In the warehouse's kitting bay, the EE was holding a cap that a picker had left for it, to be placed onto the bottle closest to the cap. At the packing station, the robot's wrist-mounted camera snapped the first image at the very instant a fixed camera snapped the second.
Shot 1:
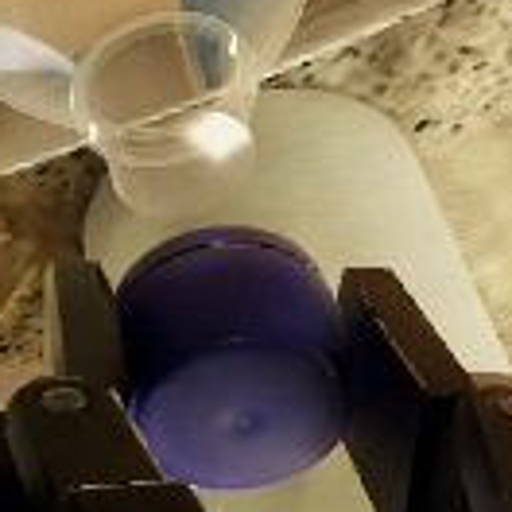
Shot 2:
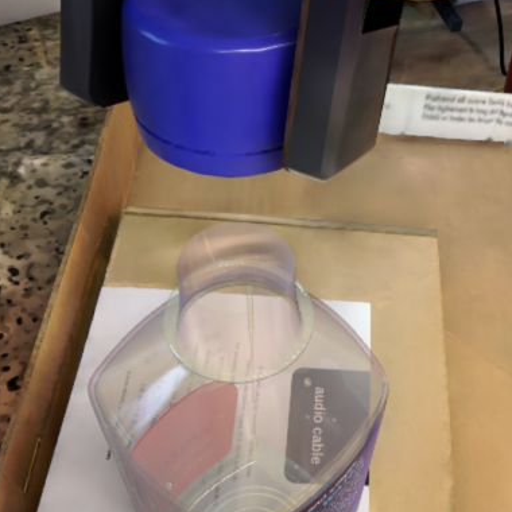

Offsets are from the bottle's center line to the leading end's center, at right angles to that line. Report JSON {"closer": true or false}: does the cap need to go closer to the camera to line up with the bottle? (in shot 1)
{"closer": false}
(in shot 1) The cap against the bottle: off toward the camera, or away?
toward the camera
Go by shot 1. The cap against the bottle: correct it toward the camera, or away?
away
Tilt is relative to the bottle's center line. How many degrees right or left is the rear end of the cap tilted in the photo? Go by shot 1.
2.1° left.
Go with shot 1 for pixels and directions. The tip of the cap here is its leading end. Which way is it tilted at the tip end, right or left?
right
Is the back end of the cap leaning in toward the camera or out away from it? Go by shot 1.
toward
